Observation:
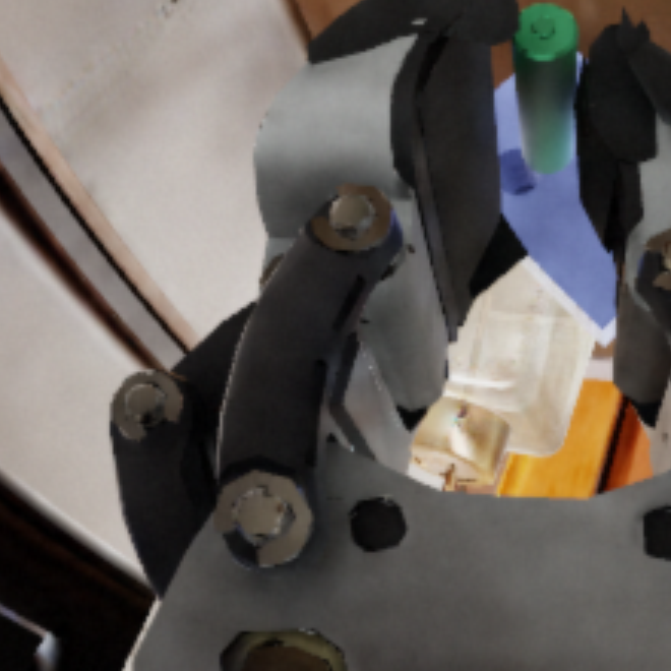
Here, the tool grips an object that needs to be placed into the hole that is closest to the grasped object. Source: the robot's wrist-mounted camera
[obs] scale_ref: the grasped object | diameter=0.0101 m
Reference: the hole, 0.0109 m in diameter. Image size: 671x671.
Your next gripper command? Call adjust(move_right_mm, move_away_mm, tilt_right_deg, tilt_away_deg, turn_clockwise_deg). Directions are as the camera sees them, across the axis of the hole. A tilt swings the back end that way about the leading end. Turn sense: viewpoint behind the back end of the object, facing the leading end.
adjust(-7.3, 4.4, -5, -3, 0)
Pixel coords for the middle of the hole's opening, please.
(516, 171)
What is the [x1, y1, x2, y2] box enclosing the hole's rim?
[492, 148, 541, 194]
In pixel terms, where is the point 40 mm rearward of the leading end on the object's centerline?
(544, 43)
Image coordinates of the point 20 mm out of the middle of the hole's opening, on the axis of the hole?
(505, 139)
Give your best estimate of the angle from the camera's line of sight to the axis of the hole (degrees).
20°
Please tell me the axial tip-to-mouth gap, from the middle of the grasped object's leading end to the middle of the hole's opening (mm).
18.3 mm
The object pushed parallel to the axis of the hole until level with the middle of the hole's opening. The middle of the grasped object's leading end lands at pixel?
(554, 179)
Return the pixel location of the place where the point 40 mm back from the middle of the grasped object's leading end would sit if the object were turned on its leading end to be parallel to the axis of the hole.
(526, 59)
